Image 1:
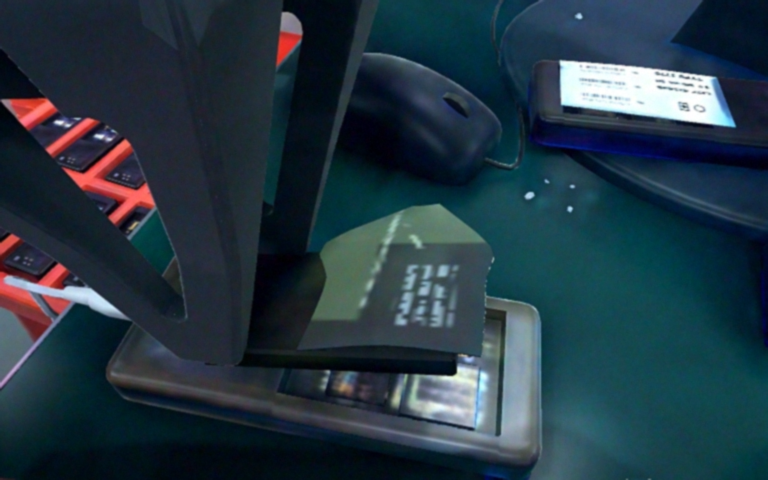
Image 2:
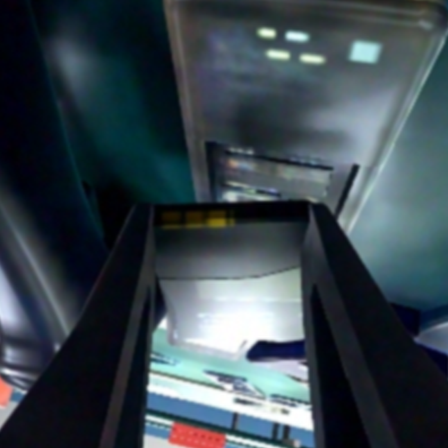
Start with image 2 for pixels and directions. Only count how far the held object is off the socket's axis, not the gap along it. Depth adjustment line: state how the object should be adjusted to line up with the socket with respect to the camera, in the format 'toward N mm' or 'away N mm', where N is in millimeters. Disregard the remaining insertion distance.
away 11.9 mm
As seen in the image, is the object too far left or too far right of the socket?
Too far left
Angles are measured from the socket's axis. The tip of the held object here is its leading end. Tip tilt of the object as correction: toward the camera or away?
As correction, the tip should be tilted 12.2° toward the camera.
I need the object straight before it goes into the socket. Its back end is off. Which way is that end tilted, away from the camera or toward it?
Toward the camera.
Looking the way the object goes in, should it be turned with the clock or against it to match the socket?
With it
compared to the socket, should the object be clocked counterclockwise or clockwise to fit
clockwise
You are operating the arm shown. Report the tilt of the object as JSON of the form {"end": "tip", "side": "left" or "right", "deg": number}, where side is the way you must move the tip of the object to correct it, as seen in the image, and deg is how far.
{"end": "tip", "side": "right", "deg": 11.4}
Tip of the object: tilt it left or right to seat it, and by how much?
Right by 11.4°
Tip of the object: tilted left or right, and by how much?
Left by 11.4°
